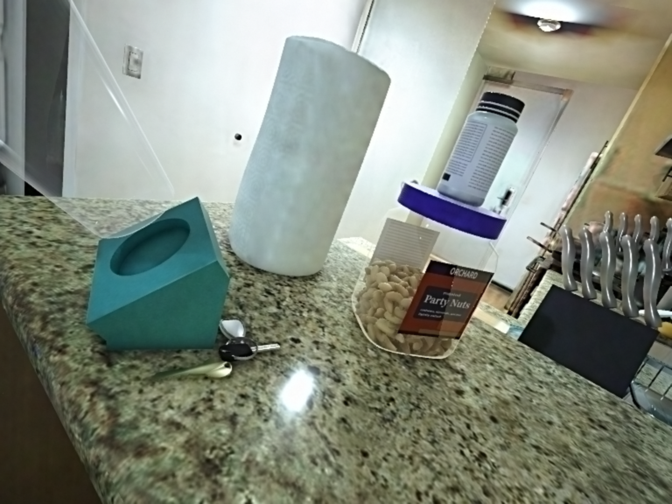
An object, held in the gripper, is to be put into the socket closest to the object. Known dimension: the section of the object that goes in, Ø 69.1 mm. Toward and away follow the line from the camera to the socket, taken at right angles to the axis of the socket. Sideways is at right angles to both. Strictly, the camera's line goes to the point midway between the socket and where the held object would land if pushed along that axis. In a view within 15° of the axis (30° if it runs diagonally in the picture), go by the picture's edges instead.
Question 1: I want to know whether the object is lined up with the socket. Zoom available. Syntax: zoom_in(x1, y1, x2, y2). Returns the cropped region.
zoom_in(0, 0, 370, 370)
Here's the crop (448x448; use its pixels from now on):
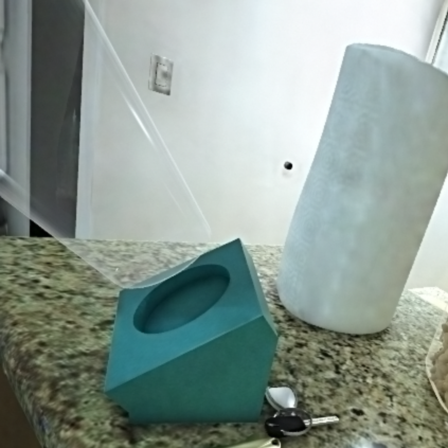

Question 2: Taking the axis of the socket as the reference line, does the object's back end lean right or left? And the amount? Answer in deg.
left, 1 degree

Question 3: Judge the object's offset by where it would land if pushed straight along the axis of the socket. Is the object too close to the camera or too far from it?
Too far

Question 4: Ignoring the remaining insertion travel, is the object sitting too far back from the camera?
Yes.
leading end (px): [167, 257]
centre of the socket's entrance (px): [182, 296]
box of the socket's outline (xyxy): [133, 264, 230, 333]
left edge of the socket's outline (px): [134, 326]
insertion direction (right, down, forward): [0.23, 0.70, 0.67]
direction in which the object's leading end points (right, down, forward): [0.25, 0.70, 0.67]
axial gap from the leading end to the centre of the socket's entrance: 27.4 mm
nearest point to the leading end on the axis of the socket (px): [157, 266]
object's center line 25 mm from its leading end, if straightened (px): [142, 226]
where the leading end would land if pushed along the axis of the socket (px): [191, 287]
